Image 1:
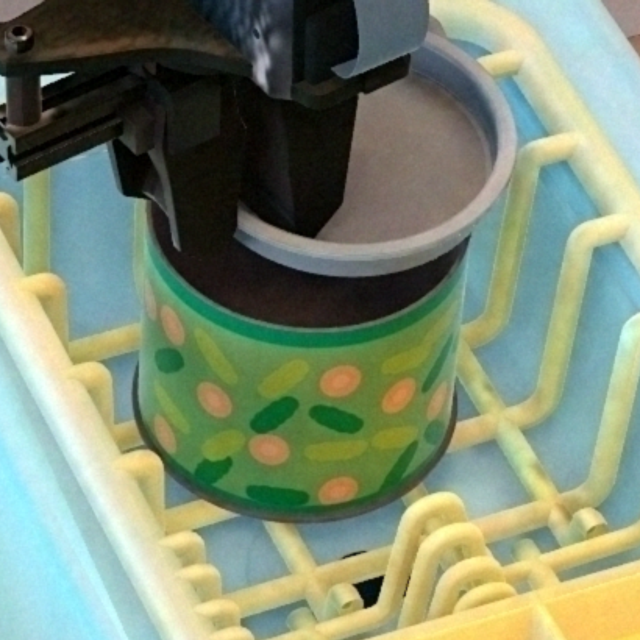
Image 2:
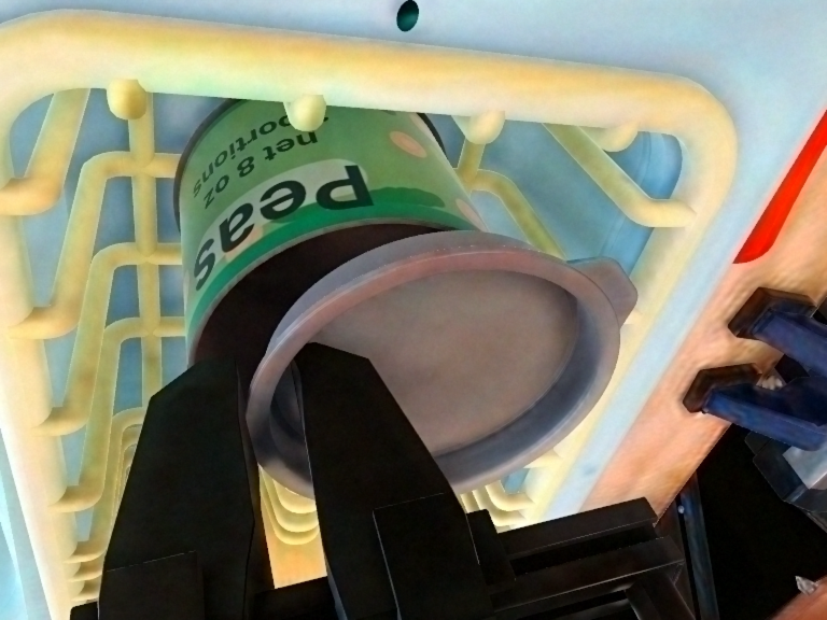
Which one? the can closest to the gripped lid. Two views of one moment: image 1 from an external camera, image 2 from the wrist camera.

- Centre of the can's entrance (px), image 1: x=309, y=213
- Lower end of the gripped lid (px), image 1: x=345, y=167
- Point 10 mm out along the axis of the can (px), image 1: x=312, y=177
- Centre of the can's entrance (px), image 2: x=365, y=359
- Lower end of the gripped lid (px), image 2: x=425, y=359
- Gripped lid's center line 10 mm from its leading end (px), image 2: x=440, y=401
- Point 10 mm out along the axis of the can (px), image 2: x=378, y=399
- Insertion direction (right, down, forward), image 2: [-0.27, -0.66, 0.71]
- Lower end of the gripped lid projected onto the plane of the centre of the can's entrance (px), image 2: x=418, y=339
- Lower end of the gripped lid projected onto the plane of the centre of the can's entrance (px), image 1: x=344, y=186
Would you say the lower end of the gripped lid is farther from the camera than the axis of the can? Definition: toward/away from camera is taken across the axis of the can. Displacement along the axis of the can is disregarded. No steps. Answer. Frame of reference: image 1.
Yes
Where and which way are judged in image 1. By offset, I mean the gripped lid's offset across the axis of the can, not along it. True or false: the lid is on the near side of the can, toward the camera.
False
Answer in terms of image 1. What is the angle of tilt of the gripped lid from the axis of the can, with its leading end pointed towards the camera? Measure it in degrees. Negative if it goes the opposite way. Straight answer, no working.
-1
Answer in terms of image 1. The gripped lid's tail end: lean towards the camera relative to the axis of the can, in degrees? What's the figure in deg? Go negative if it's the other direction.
+1
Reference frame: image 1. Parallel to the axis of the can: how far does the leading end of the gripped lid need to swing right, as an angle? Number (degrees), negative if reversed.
0
